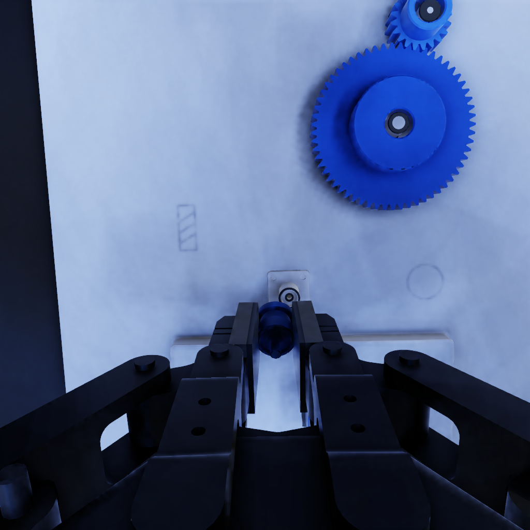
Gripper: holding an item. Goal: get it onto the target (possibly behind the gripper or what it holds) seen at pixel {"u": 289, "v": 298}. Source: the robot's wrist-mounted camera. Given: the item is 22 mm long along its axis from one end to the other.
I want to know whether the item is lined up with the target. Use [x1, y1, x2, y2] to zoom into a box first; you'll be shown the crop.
[230, 260, 350, 380]
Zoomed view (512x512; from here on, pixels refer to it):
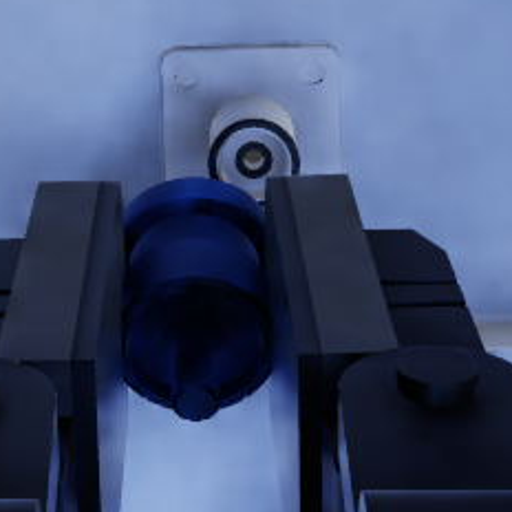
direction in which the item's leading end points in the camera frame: [0.02, -0.45, 0.89]
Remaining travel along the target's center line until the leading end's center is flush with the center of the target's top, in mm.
Hard to tell from nearly end-on: roughly 0 to 15 mm. A side view would help.
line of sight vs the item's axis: 34°
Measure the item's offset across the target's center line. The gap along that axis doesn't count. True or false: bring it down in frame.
False
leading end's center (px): (194, 244)
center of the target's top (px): (254, 164)
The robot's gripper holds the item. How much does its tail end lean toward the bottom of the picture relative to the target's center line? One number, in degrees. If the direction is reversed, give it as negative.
20
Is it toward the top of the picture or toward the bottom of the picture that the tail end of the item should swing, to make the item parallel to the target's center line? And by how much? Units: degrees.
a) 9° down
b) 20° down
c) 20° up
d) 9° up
c
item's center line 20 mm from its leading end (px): (195, 385)
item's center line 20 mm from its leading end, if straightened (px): (189, 304)
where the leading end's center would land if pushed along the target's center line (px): (195, 230)
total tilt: 20°
